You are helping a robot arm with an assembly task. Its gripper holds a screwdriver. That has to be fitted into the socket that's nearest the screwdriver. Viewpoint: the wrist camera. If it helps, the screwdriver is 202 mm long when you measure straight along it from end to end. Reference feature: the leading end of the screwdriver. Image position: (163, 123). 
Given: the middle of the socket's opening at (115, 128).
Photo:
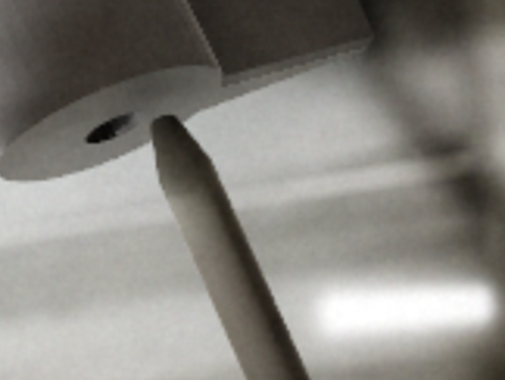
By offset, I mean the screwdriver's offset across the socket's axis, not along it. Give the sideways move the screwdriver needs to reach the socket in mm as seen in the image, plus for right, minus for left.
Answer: -5.0 mm

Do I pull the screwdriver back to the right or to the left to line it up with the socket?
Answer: left

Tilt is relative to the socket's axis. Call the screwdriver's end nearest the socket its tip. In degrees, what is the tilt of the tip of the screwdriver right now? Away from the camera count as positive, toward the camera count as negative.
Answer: +15°

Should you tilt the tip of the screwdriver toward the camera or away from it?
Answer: toward

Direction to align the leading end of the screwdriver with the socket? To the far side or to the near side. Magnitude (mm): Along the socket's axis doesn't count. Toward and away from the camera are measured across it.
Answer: Far side, 4.7 mm

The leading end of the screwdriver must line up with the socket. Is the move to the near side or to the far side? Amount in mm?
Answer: Far side, 4.7 mm

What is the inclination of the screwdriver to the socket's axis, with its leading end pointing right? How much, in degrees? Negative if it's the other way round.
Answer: 4

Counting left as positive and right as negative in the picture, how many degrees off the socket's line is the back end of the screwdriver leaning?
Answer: 4°
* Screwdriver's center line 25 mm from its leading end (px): (253, 326)
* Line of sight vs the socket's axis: 75°
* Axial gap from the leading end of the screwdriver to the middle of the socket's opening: 2.9 mm
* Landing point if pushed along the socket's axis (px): (151, 98)
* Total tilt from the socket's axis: 16°
